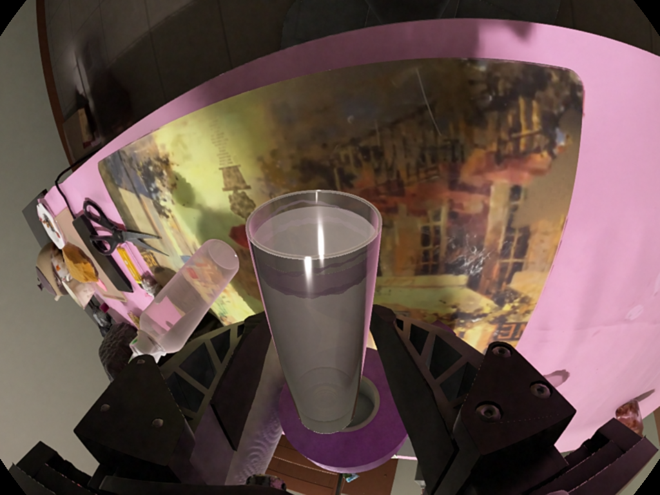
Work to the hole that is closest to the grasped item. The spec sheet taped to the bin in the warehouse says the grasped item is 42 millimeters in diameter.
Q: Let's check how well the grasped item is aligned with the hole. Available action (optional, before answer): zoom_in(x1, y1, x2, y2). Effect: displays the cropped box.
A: zoom_in(210, 195, 510, 495)
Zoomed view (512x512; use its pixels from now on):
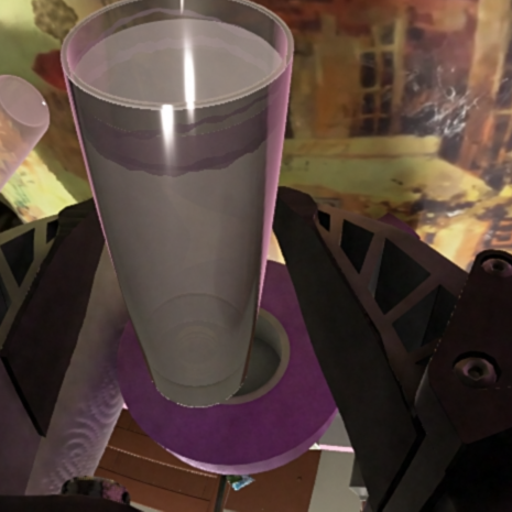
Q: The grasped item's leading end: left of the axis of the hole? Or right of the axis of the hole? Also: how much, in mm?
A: 15 mm left
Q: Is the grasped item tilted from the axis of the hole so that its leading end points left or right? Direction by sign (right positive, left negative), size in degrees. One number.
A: -8
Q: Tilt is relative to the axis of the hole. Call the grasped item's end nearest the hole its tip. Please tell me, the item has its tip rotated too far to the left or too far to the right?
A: Too far to the left.
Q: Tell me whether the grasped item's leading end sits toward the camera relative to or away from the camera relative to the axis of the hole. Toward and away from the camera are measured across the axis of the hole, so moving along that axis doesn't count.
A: Toward
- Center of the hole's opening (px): (231, 351)
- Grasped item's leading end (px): (197, 361)
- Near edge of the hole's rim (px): (249, 393)
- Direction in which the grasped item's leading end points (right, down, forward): [0.01, 0.82, 0.58]
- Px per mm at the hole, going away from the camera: 2.0
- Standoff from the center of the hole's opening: 6 mm
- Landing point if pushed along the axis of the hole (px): (200, 366)
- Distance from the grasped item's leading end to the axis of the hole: 15 mm
